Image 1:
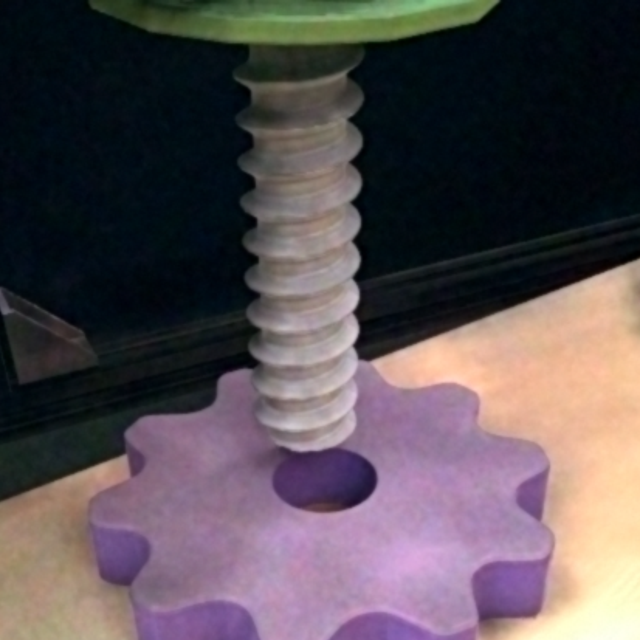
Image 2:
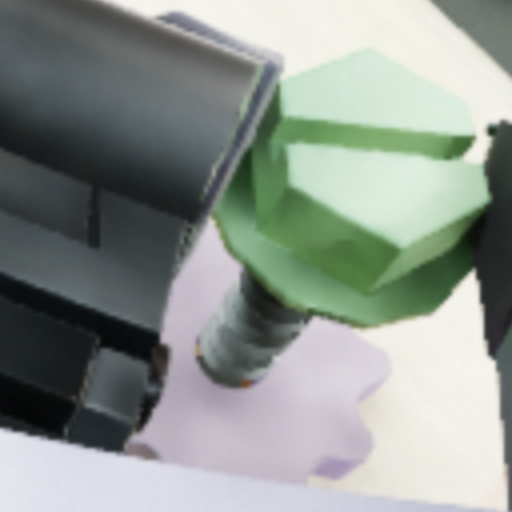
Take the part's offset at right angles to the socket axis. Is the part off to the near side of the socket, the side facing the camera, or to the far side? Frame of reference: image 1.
far

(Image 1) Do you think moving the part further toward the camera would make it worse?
No

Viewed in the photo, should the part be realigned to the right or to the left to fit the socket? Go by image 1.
Right

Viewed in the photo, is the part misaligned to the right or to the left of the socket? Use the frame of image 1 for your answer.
Left

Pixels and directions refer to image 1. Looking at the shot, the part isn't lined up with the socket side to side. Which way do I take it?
Right
